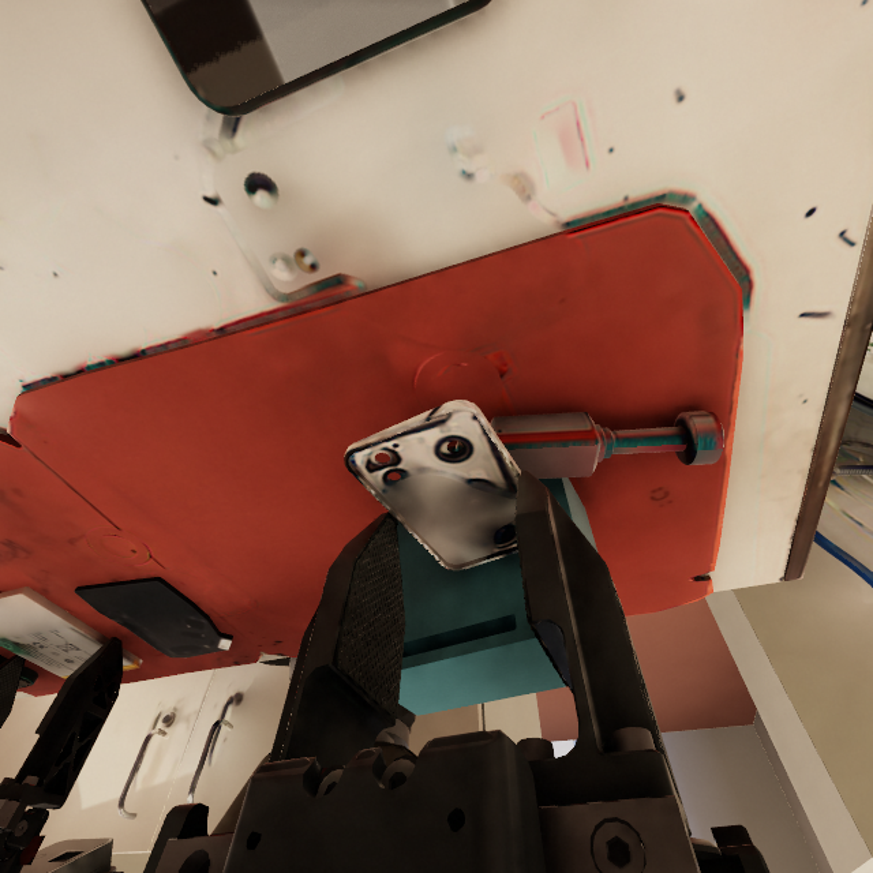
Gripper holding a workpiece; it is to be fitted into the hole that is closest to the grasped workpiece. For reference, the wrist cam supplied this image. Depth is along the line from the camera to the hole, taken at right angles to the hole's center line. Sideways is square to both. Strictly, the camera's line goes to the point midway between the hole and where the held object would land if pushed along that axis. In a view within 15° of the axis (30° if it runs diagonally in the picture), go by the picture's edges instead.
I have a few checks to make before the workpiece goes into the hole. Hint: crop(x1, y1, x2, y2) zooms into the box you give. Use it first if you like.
crop(290, 400, 670, 780)
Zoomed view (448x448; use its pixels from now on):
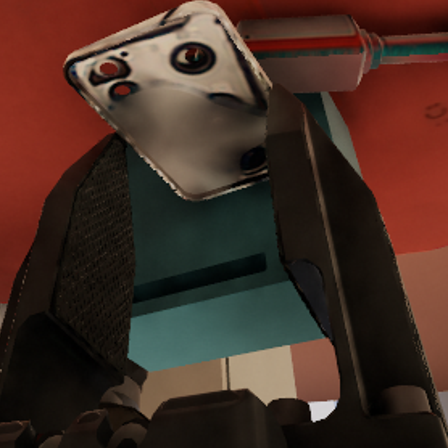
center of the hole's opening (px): x=191, y=280
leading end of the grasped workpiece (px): x=251, y=181
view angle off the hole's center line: 38 deg
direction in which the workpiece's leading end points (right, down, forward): [0.49, 0.66, 0.57]
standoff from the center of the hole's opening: 1.7 mm
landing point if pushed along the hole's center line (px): x=254, y=184
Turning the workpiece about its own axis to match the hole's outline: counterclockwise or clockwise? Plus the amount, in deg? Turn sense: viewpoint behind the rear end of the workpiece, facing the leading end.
1 deg clockwise
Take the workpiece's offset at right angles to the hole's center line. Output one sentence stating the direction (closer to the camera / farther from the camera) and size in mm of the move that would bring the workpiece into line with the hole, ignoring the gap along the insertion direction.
Move it 7.1 mm closer to the camera.
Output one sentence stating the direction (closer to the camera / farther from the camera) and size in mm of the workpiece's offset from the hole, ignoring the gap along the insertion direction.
The workpiece is 7.1 mm farther from the camera.
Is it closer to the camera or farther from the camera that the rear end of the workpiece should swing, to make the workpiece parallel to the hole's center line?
farther
